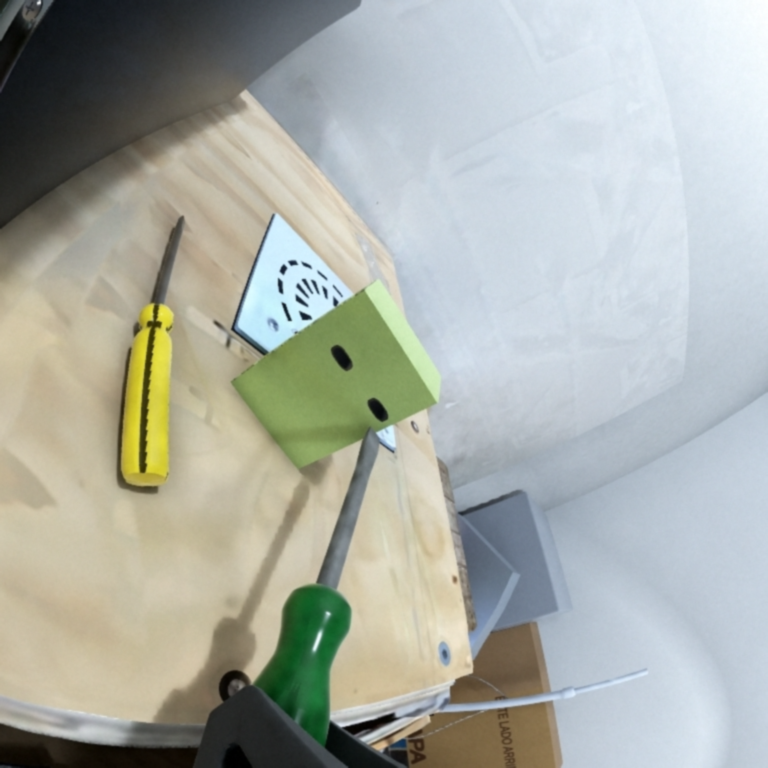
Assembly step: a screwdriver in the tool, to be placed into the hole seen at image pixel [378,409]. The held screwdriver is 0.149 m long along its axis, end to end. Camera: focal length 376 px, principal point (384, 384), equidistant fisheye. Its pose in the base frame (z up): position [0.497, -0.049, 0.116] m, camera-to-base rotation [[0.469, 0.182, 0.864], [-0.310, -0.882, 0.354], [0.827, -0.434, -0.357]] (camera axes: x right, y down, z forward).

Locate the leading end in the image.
(374, 432)

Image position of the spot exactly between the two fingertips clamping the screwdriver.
(271, 717)

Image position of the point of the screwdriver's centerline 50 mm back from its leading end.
(346, 522)

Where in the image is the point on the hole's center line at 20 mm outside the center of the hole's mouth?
(367, 435)

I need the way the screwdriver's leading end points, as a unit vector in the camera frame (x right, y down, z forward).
[0.16, -0.47, 0.87]

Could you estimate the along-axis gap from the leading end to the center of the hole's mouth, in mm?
2.3 mm

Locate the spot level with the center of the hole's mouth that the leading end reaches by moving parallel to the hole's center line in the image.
(375, 430)

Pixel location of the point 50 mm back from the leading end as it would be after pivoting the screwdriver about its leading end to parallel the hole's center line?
(343, 514)

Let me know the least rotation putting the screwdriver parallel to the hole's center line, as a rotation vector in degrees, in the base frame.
[-1, 1, -4]

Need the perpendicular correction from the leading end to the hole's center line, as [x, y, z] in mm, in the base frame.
[-4.8, 6.0, 6.3]

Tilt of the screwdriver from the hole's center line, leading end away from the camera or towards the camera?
towards

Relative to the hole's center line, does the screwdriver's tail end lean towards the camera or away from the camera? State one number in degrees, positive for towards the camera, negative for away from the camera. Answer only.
-4

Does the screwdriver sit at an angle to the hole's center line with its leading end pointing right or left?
left

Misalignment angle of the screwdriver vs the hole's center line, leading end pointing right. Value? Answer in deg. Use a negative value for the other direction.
-2

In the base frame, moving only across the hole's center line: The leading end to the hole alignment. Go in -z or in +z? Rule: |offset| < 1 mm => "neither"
+z

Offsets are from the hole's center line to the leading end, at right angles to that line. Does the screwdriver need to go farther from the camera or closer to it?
Closer to the camera, by 9.7 mm.

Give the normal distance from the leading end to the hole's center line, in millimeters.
9.9 mm

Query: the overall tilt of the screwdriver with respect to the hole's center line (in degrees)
4°
